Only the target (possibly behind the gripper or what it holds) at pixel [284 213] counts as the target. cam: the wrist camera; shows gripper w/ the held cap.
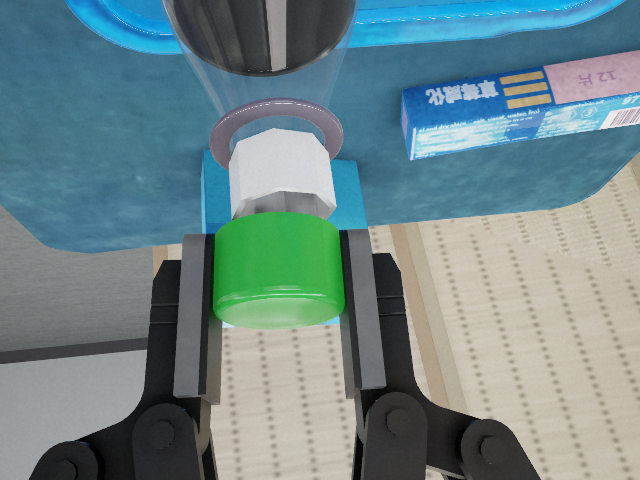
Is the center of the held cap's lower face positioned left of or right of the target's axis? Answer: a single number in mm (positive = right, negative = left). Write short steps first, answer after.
Leading end at [277, 239], target at [284, 213]
Gap along the axis ≈ 4.3 mm
Pushed straight on, it lands at [276, 224]
Its miss has a component of 9.0 px left
Scale that way ≈ 4.09 px/mm
Offset = 9.0 / 4.09 = 2.2 mm
Final answer: -2.2
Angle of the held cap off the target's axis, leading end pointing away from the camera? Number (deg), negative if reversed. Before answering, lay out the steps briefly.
Leading end at [277, 239]
10 mm back along its center line: [278, 278]
If it were straight, that would be at [281, 277]
The difference has a component of 0.3 px farther from the camera
At about 1.5 px/mm, that's 0.3 / 1.5 = 0.2 mm
Its back end leans asin(0.2 / 10) = 1° that way, so its leading end points closer to the camera
Final answer: -1
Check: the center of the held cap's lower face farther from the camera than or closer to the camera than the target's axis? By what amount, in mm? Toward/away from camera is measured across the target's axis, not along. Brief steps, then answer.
Leading end at [277, 239], target at [284, 213]
Gap along the axis ≈ 4.3 mm
Pushed straight on, it lands at [276, 224]
Its miss has a component of 9.8 px farther from the camera
Scale that way ≈ 1.87 px/mm
Offset = 9.8 / 1.87 = 5.2 mm
Final answer: farther, 5.2 mm
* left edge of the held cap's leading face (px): [215, 242]
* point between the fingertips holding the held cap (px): [279, 269]
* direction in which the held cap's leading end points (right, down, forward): [-0.06, -0.91, 0.40]
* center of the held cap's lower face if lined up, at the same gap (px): [285, 229]
